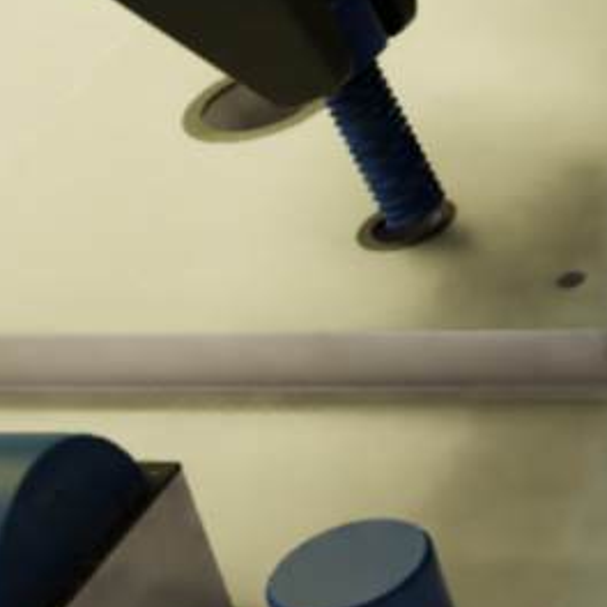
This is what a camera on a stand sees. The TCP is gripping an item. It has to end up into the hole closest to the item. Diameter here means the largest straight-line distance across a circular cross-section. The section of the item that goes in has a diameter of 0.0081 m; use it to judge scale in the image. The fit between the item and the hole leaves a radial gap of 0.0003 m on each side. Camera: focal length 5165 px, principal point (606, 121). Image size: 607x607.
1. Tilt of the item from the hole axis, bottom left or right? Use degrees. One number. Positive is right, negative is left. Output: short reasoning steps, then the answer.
Bottom at (417, 212)
10 mm back along its center line: (380, 140)
If it were straight, that would be at (393, 140)
The difference has a component of 12.2 px left
At about 8.39 px/mm, that's 12.2 / 8.39 = 1.5 mm
Its back end leans asin(1.5 / 10) = 9° that way, so its bottom points right
So: 9
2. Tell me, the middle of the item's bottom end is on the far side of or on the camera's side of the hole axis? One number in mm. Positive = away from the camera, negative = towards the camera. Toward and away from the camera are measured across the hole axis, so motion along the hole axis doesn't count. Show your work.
Bottom at (417, 212), hole at (406, 223)
Gap along the axis ≈ 2.8 mm
Pushed straight in, it lands at (424, 232)
Its miss has a component of 13.9 px towards the camera
Scale that way ≈ 3.69 px/mm
Offset = 13.9 / 3.69 = 3.8 mm
So: -3.8
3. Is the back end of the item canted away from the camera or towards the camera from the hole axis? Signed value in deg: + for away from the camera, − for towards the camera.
11
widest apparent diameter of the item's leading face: 67 px
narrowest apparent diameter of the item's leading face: 18 px
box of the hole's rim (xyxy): [371, 204, 441, 242]
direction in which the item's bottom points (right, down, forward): [0.43, 0.86, 0.27]
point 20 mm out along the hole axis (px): (357, 81)
